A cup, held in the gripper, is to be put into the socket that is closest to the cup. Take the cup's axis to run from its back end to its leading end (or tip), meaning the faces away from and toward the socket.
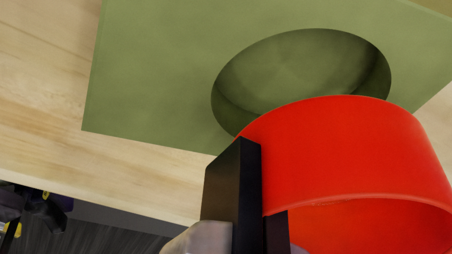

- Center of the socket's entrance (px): (299, 100)
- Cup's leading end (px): (321, 156)
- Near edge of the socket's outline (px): (284, 31)
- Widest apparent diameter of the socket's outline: 183 px
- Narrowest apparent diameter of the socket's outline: 118 px
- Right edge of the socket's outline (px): (391, 81)
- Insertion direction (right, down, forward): [-0.04, -0.78, 0.63]
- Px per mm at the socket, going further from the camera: 1.6
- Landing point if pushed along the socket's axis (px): (309, 98)
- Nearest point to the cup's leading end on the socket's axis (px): (310, 157)
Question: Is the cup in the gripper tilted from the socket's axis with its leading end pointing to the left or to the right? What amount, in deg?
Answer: 1° right
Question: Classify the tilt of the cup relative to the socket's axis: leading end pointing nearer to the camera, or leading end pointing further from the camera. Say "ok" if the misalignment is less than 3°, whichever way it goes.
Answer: ok
